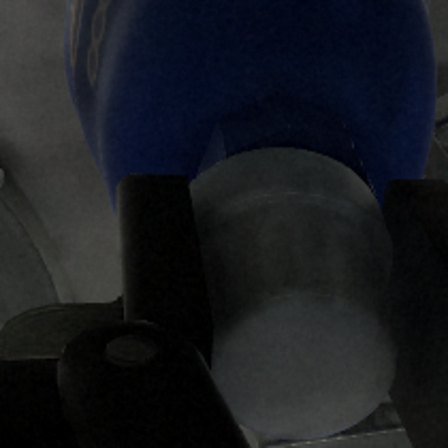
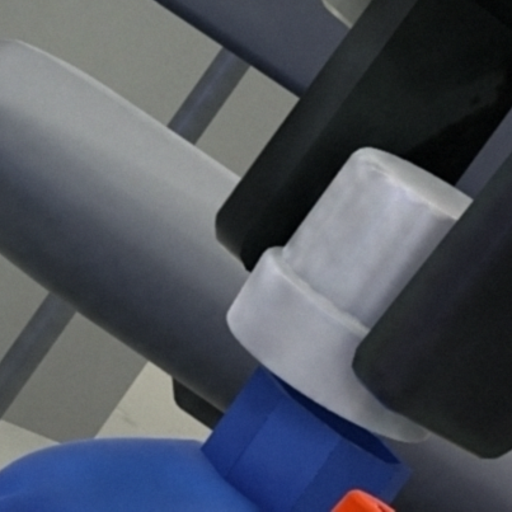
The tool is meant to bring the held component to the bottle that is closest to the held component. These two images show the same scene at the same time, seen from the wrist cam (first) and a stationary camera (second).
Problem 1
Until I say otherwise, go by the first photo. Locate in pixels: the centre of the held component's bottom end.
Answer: x=272, y=240

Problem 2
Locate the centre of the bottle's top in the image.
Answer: x=290, y=207

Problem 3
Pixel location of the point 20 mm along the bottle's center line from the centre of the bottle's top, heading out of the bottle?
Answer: x=312, y=289

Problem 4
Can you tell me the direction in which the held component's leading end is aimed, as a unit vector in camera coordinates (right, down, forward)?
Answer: [0.04, -0.45, 0.89]

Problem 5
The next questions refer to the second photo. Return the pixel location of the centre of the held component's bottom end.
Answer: x=324, y=377

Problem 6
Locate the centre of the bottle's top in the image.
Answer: x=336, y=417

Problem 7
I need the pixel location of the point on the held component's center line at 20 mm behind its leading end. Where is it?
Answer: x=421, y=220

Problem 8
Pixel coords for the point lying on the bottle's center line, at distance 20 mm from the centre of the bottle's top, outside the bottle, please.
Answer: x=444, y=264

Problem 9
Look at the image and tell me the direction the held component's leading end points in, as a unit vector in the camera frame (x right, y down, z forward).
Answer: [-0.48, 0.86, 0.19]

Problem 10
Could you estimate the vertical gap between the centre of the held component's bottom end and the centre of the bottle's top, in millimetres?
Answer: 2.9 mm

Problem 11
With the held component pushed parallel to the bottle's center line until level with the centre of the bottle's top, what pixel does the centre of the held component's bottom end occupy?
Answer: x=309, y=399

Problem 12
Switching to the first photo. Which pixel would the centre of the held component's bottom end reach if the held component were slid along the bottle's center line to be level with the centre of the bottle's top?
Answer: x=270, y=229

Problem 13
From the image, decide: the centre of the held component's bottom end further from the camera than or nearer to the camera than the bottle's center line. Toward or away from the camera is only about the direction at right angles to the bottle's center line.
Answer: Further

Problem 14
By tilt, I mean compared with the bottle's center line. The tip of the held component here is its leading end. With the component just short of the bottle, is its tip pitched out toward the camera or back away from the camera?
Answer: Out toward the camera

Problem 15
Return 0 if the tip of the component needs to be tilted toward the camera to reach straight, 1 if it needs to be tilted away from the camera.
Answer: 1
